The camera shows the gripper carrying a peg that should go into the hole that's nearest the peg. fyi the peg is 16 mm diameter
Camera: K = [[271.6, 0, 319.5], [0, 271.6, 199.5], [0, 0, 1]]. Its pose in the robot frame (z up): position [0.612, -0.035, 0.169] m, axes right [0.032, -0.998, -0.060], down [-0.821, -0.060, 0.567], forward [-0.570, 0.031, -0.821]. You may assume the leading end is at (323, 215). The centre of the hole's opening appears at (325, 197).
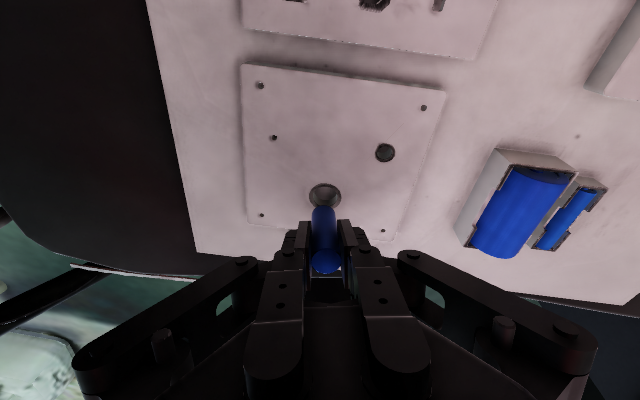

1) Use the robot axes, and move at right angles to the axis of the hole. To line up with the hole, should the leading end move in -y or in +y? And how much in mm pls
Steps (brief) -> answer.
Move right ≈ 0.2 mm, along [-0.02, -1.00, 0.00]
Move away from the camera ≈ -7.7 mm, along [-1.00, 0.02, 0.00]
y: 0.2 × -1.0 + -7.7 × 0.02 = -0.4 mm
Answer: 0.4 mm -y
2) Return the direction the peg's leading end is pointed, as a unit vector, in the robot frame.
[-0.17, 0.07, -0.98]
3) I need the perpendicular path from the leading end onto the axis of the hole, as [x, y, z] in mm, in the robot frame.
[7.7, -0.4, 0.0]
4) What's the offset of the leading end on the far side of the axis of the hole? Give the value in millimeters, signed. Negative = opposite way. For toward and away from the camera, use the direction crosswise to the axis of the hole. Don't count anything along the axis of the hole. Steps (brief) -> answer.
Leading end at (323, 215), hole at (325, 197)
Gap along the axis ≈ 10.7 mm
Pushed straight in, it lands at (324, 206)
Its miss has a component of 9.1 px away from the camera
Scale that way ≈ 1.18 px/mm
Offset = 9.1 / 1.18 = 7.7 mm
Answer: 7.7
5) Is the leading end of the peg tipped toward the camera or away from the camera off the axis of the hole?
Away
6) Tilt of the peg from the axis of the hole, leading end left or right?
Left
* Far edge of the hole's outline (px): (324, 207)
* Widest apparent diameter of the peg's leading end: 24 px
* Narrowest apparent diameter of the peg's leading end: 21 px
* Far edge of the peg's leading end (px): (322, 225)
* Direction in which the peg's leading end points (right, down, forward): [-0.02, -0.42, 0.91]
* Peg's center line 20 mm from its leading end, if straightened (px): (321, 235)
